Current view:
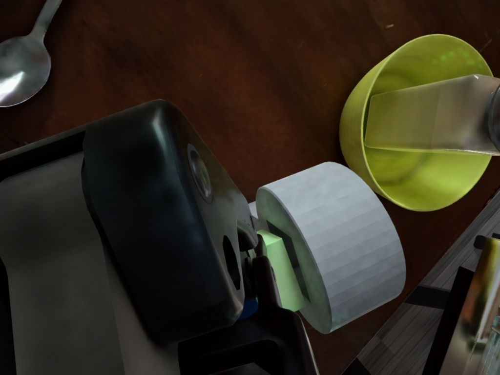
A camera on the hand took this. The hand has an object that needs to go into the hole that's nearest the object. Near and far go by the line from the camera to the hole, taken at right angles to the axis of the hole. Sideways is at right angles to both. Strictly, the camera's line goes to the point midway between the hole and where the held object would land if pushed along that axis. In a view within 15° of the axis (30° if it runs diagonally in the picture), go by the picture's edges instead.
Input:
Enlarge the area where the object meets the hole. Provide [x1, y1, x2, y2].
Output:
[210, 170, 380, 340]
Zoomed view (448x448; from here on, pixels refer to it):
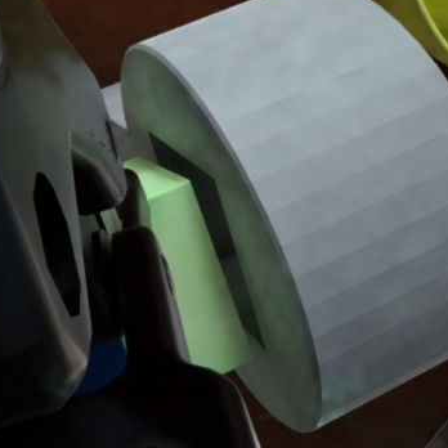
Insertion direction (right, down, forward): [0.91, -0.35, 0.22]
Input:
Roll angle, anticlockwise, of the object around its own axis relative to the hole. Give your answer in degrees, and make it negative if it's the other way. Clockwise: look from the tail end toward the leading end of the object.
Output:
+10
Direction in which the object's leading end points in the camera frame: [0.91, -0.35, 0.21]
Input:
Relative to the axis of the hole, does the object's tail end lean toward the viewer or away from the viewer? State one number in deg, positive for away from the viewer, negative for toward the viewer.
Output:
0
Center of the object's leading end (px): (191, 247)
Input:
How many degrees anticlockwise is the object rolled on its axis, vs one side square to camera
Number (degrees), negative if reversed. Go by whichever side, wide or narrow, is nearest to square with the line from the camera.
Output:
-20
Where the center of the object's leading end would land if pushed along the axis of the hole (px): (206, 240)
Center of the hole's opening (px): (201, 231)
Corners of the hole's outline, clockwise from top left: (147, 129), (214, 179), (266, 351), (192, 271)
